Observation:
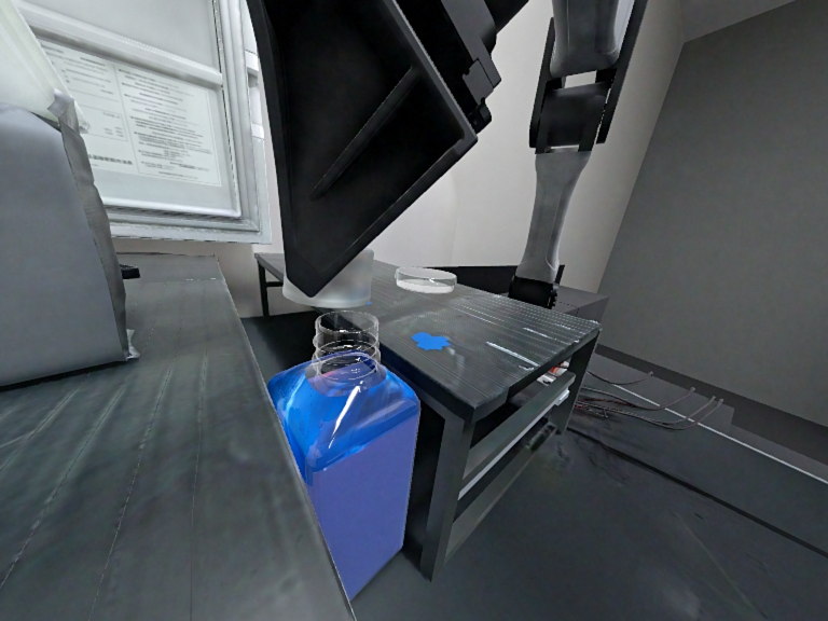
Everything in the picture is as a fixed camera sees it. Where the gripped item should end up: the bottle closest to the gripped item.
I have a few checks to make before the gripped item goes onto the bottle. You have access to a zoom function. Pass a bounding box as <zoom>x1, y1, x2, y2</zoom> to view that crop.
<zoom>190, 210, 410, 430</zoom>
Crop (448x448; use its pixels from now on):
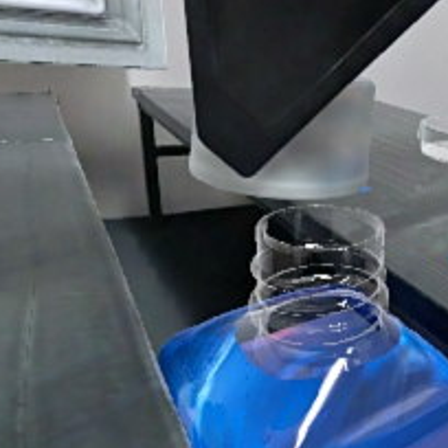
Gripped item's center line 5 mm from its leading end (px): (285, 154)
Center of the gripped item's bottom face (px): (283, 174)

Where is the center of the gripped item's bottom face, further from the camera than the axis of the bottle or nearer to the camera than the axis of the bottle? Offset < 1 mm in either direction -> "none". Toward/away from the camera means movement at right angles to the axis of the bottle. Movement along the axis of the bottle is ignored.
Nearer

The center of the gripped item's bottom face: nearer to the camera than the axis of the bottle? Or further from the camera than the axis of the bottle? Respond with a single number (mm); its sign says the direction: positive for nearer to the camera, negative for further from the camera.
5.2

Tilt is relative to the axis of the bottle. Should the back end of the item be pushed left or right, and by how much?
Left, 5°

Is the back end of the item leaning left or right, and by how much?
Right, 5°

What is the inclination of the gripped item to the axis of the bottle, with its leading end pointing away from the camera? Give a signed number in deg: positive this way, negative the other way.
0
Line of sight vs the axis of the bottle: 69°
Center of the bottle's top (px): (321, 224)
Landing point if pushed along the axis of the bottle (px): (283, 231)
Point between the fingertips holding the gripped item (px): (241, 138)
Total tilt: 5°
